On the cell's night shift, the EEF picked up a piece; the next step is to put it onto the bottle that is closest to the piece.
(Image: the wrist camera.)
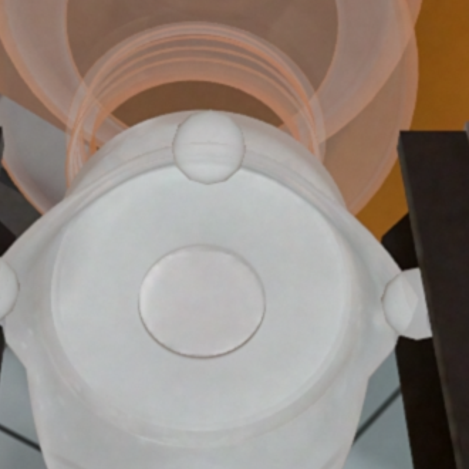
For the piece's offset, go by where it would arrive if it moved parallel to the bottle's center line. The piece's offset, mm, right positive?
2.1 mm

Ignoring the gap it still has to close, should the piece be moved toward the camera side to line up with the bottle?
No

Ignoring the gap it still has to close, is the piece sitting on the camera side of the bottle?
Yes

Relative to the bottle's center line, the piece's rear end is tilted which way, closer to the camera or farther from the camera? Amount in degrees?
closer, 9°

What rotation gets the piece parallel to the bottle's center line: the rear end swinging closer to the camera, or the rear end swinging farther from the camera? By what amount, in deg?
farther, 9°

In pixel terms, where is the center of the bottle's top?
(192, 180)

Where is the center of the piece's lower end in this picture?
(204, 252)

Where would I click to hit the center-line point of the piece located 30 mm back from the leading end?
(199, 366)

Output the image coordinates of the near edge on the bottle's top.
(197, 65)

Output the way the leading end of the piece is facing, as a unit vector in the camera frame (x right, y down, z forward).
[-0.05, -0.30, 0.95]

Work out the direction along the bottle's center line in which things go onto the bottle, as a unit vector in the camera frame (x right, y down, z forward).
[-0.05, -0.44, 0.90]

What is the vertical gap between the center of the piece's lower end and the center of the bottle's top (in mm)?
22.6 mm

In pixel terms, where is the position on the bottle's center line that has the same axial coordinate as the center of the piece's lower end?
(187, 264)

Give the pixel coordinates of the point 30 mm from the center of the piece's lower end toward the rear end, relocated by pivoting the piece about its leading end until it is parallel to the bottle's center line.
(198, 404)

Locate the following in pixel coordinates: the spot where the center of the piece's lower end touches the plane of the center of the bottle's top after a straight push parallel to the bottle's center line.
(207, 169)
